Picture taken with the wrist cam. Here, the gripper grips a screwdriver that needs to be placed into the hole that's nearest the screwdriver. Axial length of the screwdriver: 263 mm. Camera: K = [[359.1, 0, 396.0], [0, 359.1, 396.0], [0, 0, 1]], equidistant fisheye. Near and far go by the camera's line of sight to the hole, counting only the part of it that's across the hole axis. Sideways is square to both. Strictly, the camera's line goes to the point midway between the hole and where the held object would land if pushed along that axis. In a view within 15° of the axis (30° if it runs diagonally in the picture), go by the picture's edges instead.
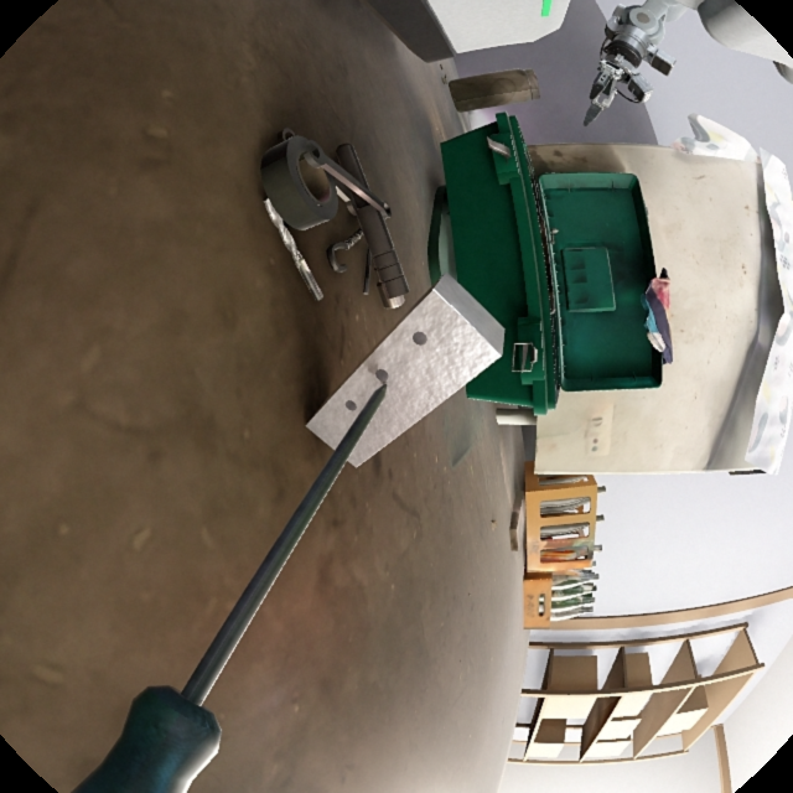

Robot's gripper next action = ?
Move the screwdriver 4.0 mm to the left and 3.9 mm nearer to the camera. Then push it straight in.
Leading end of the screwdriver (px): (385, 385)
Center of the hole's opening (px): (381, 375)
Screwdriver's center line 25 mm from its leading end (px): (366, 415)
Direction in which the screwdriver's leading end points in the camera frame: [0.31, -0.54, 0.79]
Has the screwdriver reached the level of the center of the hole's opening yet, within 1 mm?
Yes
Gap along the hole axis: 0.3 mm
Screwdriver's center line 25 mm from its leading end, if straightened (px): (366, 416)
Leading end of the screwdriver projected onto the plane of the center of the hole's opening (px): (385, 385)
